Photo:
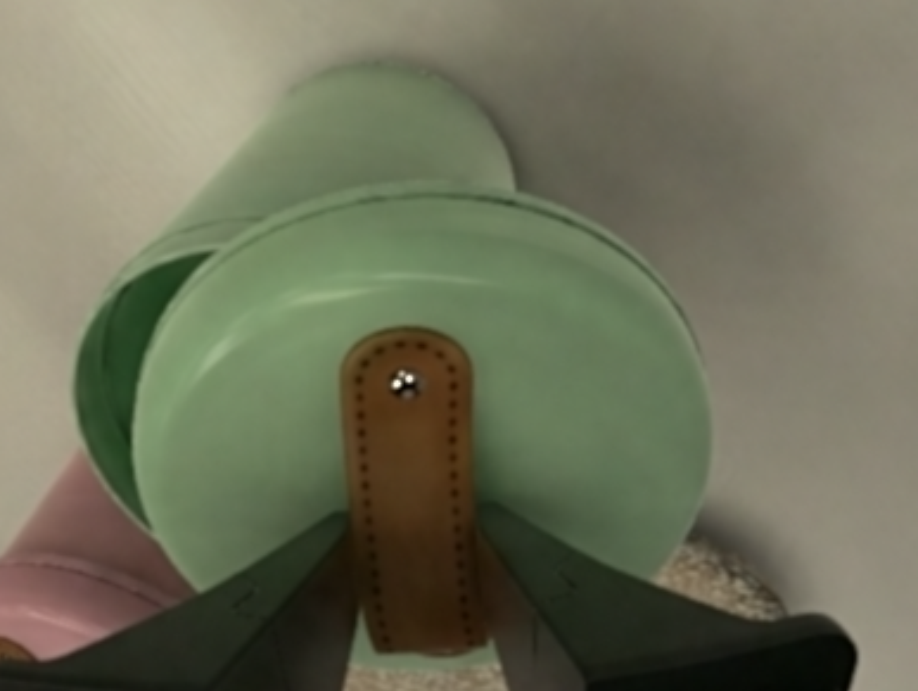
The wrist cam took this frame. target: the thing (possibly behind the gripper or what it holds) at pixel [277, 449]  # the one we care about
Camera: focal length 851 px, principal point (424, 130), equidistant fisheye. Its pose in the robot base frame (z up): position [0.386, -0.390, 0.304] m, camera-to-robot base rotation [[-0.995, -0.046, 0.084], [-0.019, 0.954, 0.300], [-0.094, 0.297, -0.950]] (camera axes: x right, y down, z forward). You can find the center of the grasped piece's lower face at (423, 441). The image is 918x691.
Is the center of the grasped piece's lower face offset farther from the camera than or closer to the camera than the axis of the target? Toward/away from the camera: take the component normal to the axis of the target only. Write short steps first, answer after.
Leading end at (423, 441), target at (277, 449)
Gap along the axis ≈ 13.8 mm
Pushed straight on, it lands at (429, 401)
Its miss has a component of 87.0 px closer to the camera
Scale that way ≈ 3.52 px/mm
Offset = 87.0 / 3.52 = 24.7 mm
So: Closer

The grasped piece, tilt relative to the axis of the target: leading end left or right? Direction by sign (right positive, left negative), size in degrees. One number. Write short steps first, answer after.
Leading end at (423, 441)
30 mm back along its center line: (429, 552)
If it were straight, that would be at (406, 547)
The difference has a component of 23.6 px right
At about 5.89 px/mm, that's 23.6 / 5.89 = 4.0 mm
Its rear end leans asin(4.0 / 30) = 8° that way, so its leading end points left
So: -8

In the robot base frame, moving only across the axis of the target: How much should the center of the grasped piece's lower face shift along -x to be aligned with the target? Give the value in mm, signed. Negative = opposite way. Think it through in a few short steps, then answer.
Move right ≈ -29.2 mm, along [-0.97, 0.24, 0.00]
Move farther from the camera ≈ 24.7 mm, along [0.24, 0.97, 0.00]
x: -29.2 × -0.97 + 24.7 × 0.24 = 34.3 mm
So: -34.3

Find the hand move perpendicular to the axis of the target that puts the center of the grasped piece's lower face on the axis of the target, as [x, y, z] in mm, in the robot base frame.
[34.2, 17.1, 0.0]

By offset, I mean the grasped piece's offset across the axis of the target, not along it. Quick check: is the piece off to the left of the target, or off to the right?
It's off to the right.

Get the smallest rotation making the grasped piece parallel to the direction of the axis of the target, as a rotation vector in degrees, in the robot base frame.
[2, 7, 0]
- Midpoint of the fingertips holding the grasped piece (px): (425, 522)
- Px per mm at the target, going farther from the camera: 3.2
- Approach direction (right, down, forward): [0.09, -0.30, 0.95]
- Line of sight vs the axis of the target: 42°
